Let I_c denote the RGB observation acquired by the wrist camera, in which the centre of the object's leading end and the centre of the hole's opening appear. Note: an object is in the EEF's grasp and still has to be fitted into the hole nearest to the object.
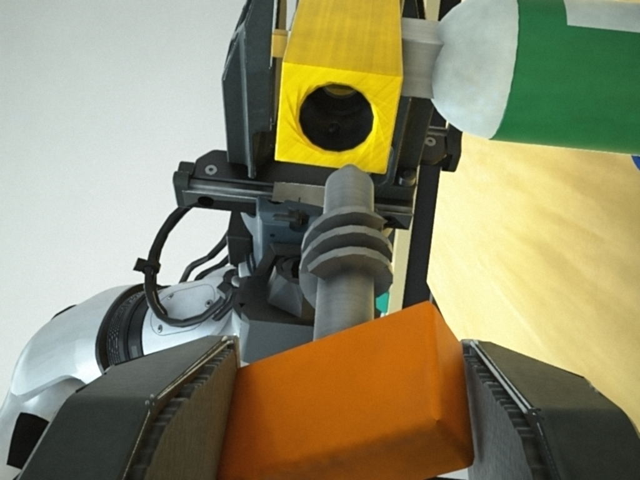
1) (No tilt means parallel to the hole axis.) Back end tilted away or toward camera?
away
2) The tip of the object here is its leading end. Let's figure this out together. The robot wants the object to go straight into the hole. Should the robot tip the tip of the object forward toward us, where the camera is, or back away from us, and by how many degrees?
Back away from us, 4 degrees.
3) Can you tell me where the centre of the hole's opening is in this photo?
(335, 120)
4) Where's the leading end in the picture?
(350, 169)
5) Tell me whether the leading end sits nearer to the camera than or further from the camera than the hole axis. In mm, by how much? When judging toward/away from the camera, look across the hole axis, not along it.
1.8 mm nearer
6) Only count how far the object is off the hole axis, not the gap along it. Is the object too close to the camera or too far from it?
Too close
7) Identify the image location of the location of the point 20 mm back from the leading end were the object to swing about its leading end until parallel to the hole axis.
(346, 251)
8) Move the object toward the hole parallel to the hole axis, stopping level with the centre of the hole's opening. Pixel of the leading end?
(353, 111)
